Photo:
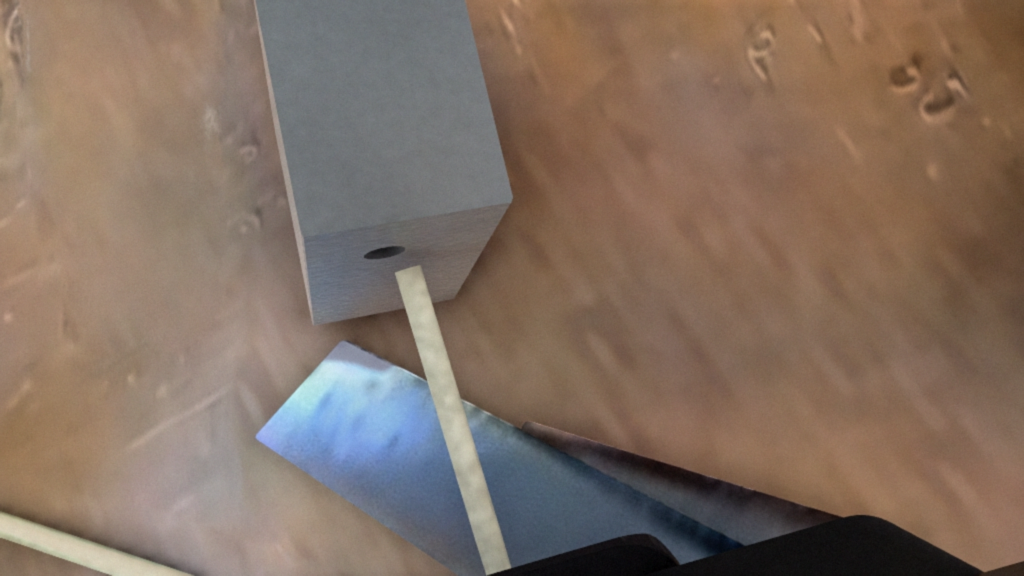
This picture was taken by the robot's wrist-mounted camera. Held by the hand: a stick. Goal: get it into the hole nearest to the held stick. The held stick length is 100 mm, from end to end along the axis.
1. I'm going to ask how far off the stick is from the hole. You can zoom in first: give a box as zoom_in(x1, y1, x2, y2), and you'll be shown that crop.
zoom_in(280, 200, 510, 430)
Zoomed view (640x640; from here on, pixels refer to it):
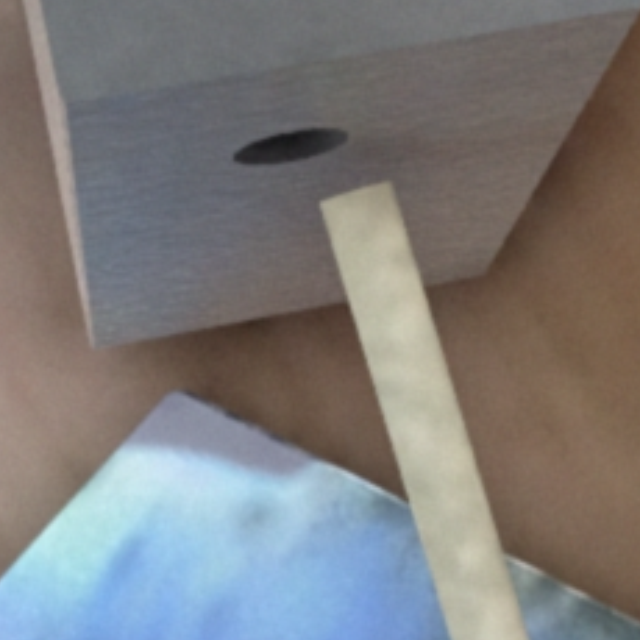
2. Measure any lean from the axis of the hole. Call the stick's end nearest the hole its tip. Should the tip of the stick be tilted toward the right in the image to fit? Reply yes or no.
yes
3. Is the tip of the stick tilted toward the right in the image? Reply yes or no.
no
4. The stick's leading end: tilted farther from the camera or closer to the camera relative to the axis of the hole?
Closer
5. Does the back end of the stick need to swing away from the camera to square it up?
No
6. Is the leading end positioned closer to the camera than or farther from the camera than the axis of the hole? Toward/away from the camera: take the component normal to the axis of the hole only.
Farther
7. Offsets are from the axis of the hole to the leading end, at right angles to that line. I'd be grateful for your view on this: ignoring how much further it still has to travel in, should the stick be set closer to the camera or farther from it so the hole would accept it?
closer
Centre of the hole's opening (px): (291, 147)
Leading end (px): (355, 192)
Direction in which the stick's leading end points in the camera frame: [-0.29, -0.96, 0.00]
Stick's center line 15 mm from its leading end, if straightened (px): (404, 419)
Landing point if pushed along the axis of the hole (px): (347, 156)
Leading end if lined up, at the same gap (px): (299, 184)
